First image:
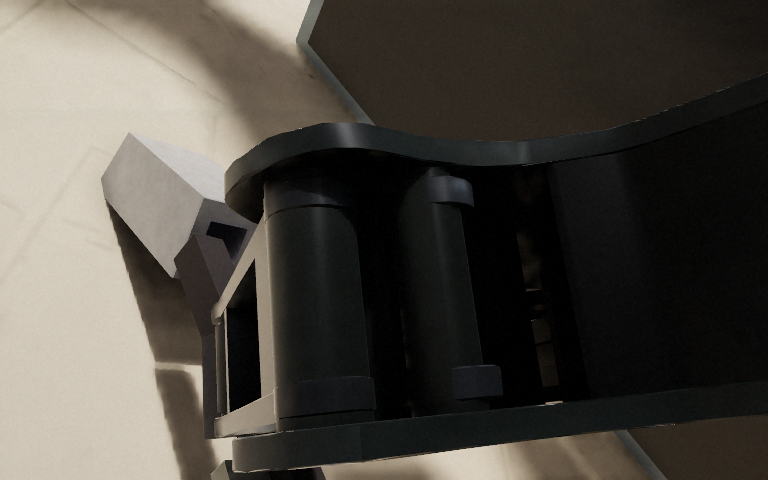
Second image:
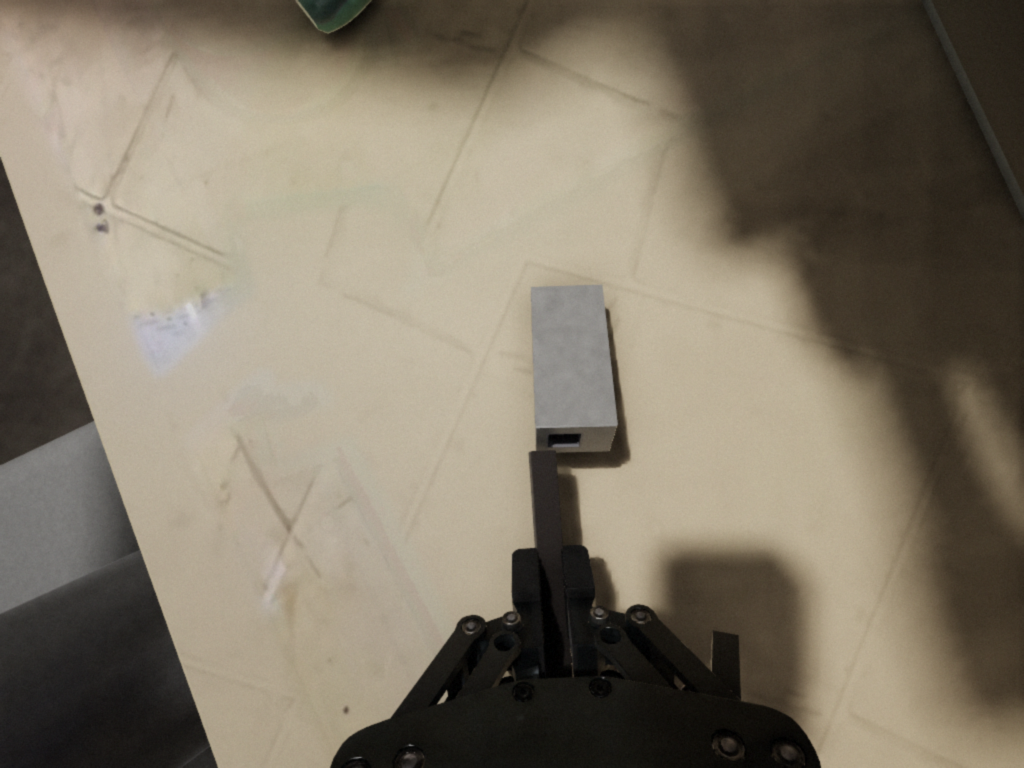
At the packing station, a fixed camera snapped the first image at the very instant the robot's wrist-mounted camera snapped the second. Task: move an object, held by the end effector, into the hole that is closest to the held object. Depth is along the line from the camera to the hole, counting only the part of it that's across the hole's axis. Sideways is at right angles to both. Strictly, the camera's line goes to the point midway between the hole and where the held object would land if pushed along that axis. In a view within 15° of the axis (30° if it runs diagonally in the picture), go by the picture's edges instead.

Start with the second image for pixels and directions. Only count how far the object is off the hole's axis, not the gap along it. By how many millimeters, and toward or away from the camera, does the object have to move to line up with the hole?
0.6 mm toward the camera.
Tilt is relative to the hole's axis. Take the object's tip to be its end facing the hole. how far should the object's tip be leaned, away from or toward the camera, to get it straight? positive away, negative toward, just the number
+21°
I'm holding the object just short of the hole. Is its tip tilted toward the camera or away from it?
Toward the camera.
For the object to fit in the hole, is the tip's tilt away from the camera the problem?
No
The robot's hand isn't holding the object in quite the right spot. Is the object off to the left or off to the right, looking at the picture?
It's off to the left.
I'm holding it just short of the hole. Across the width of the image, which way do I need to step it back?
To the right.
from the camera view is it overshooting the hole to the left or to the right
to the left
